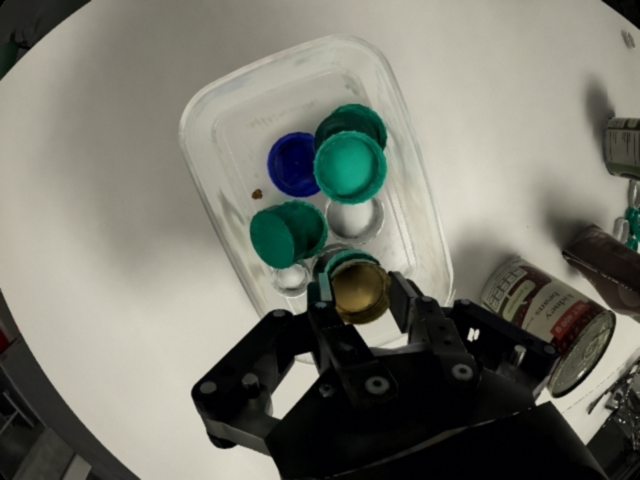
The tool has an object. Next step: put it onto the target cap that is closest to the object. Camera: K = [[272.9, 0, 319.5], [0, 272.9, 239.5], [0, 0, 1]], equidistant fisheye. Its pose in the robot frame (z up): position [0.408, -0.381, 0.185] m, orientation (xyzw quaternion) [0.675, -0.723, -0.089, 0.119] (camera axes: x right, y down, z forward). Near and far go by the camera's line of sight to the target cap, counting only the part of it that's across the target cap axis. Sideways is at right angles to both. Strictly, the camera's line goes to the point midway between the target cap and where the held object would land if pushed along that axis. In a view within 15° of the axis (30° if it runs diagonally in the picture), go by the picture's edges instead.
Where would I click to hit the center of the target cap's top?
[355, 282]
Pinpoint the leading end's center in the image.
[357, 288]
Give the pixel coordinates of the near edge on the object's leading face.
[346, 260]
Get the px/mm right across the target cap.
1.5
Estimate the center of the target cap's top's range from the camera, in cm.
17.8 cm
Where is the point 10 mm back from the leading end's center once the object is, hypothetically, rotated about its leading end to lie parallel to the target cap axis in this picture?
[360, 296]
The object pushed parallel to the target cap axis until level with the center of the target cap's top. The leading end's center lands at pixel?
[355, 282]
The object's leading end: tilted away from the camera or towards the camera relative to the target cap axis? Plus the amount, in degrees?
7° away
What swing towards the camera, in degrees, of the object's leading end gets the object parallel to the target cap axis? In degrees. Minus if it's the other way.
7
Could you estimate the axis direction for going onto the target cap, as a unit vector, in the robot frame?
[0.00, 0.00, -1.00]
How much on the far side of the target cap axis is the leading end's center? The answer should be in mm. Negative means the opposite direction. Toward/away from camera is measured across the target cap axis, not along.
0
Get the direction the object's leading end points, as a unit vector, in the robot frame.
[-0.13, 0.00, -0.99]
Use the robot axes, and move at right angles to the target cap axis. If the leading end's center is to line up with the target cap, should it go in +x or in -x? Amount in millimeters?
0 mm
